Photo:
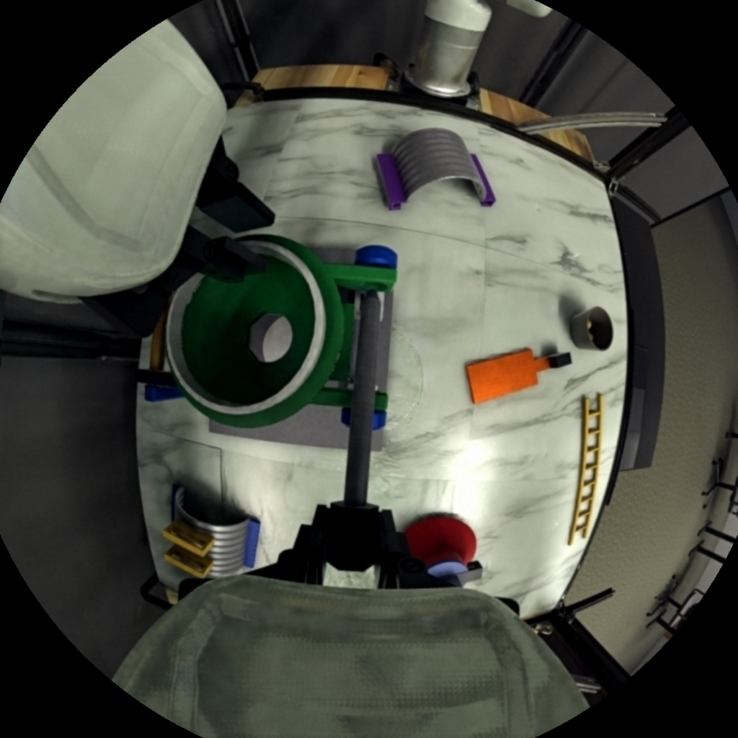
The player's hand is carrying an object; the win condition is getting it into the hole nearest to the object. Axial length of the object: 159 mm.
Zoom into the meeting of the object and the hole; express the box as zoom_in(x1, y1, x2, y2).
zoom_in(320, 250, 420, 350)
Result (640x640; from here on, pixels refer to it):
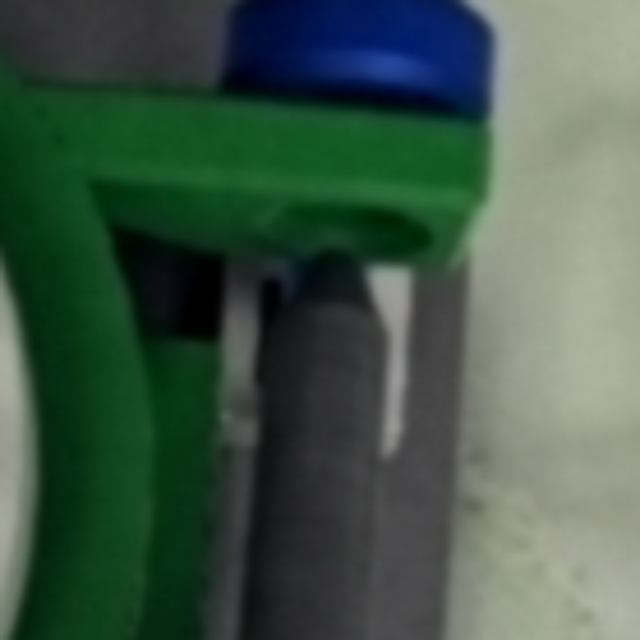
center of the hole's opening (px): (345, 231)
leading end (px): (335, 257)
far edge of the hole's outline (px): (343, 255)
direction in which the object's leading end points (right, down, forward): [0.08, -0.95, 0.31]
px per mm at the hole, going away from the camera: 3.0
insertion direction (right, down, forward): [0.08, -1.00, 0.02]
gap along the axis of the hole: 3 mm
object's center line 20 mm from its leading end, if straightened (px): (320, 454)
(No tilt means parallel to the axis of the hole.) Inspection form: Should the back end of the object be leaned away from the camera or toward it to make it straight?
The back end should be leaned 17° away from the camera.
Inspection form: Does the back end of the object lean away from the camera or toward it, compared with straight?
The back end leans 17° toward the camera.
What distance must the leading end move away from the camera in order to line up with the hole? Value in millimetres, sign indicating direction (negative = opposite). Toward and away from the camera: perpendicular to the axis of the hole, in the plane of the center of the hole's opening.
2
